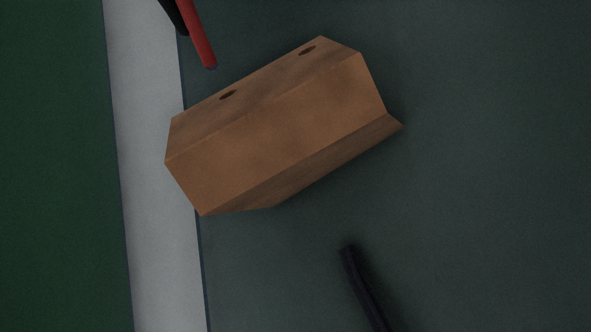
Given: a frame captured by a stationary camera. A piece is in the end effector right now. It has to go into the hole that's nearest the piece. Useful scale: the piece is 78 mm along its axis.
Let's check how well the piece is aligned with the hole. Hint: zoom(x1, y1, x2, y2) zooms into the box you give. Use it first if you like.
zoom(130, 0, 260, 130)
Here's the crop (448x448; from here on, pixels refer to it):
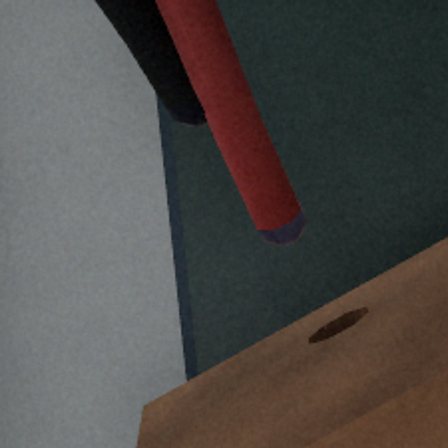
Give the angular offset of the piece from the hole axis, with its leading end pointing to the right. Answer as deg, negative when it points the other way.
-3
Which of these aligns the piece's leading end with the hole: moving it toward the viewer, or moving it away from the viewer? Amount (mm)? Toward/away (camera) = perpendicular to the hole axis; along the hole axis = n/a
0 mm
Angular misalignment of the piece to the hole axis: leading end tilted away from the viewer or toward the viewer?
away
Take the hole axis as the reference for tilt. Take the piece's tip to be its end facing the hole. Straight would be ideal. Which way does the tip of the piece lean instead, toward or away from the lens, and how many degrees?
Away from the lens, 19°
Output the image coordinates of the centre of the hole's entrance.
(338, 325)
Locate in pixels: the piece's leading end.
(290, 239)
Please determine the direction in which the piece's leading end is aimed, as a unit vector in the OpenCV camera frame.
[0.31, 0.68, 0.66]
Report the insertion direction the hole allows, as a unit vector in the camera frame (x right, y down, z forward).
[0.45, 0.80, 0.39]
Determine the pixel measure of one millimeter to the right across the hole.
9.5
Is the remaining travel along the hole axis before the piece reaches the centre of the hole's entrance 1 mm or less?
no
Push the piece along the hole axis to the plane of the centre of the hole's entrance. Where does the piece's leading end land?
(340, 325)
